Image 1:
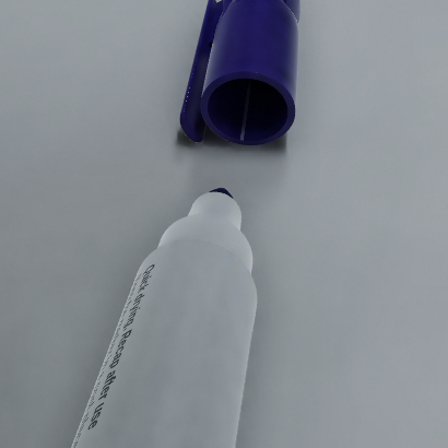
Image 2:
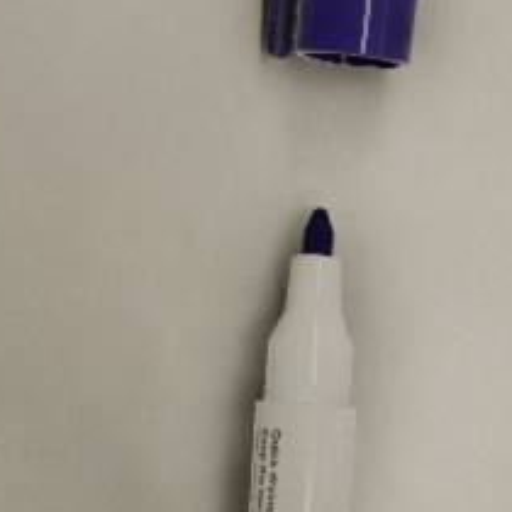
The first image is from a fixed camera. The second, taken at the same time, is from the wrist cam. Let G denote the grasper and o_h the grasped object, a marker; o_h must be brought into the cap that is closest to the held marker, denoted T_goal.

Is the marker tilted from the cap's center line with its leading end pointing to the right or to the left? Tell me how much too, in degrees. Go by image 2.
2 deg left
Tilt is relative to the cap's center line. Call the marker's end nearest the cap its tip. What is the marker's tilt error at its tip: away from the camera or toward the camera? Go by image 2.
The tip is off by 18° away from the camera.
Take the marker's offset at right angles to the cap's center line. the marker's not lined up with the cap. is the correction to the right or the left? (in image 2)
to the right
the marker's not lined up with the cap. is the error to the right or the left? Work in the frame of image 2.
to the left
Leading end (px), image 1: (222, 192)
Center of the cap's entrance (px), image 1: (247, 110)
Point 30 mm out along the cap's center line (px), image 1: (229, 247)
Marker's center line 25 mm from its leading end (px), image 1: (199, 280)
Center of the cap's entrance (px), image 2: (352, 60)
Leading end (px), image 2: (320, 207)
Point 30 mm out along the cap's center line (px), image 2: (328, 289)
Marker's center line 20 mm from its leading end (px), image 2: (310, 347)
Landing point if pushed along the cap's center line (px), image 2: (335, 58)
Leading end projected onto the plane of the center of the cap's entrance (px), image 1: (233, 112)
